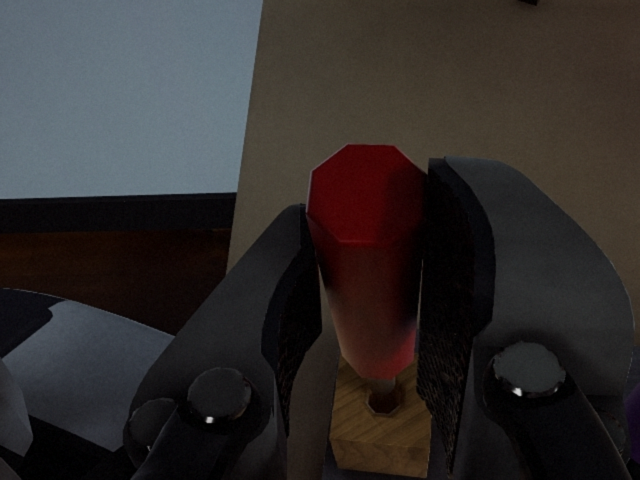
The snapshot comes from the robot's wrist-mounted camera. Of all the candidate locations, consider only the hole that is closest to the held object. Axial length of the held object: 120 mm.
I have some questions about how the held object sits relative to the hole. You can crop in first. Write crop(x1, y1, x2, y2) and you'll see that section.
crop(310, 310, 450, 450)
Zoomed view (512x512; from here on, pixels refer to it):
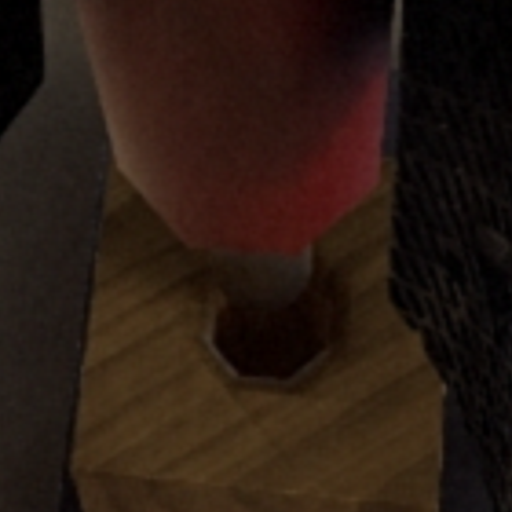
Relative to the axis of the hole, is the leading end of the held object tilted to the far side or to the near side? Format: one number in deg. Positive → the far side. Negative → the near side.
8
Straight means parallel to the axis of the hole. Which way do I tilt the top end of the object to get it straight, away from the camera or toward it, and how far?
Away from the camera, 8 degrees
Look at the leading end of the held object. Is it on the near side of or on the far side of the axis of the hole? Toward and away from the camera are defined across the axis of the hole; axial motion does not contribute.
far side
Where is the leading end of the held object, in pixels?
(261, 263)
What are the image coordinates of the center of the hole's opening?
(267, 311)
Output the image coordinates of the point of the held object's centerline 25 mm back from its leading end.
(255, 184)
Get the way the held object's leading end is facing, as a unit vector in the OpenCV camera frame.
[0.10, 0.43, 0.90]
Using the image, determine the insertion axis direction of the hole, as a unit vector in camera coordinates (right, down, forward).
[0.10, 0.54, 0.83]
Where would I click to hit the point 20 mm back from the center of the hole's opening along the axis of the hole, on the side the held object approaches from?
(261, 220)
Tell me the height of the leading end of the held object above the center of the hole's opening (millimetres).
1.1
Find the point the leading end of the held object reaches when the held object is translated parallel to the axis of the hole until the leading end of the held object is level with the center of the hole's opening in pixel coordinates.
(261, 268)
